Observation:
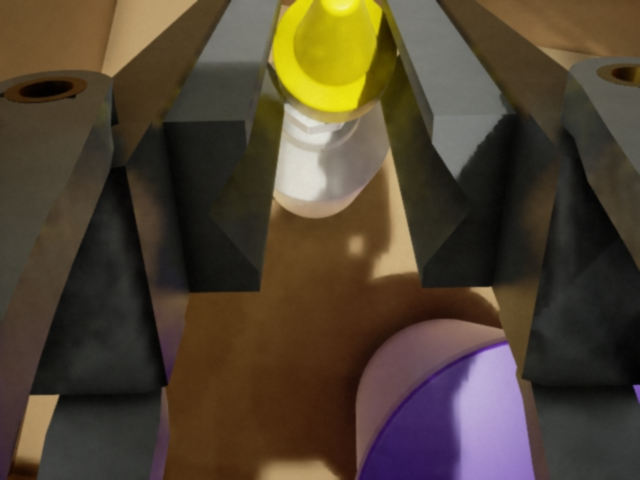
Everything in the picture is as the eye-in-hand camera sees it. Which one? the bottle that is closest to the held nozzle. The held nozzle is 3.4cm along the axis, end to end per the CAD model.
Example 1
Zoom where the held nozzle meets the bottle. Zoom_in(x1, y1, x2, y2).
zoom_in(220, 10, 430, 220)
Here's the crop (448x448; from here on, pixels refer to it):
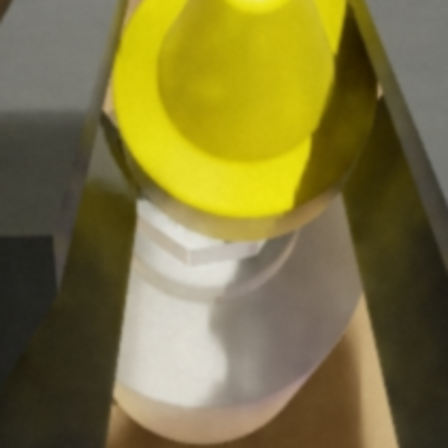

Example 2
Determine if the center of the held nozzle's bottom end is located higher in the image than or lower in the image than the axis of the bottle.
higher

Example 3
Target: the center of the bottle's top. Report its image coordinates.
(208, 158)

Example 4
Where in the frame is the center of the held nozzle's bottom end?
(241, 123)

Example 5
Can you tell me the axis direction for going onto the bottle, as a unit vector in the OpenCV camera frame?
[-0.01, 0.01, 1.00]

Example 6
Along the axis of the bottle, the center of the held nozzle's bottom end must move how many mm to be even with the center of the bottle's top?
Hard to tell from nearly end-on: about 0 to 6 mm. A side view would help.

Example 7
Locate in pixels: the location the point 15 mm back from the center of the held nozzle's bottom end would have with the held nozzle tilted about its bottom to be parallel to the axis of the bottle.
(247, 65)

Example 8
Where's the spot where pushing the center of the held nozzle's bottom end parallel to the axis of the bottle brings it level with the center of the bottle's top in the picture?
(241, 124)

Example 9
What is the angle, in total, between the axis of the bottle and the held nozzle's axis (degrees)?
0
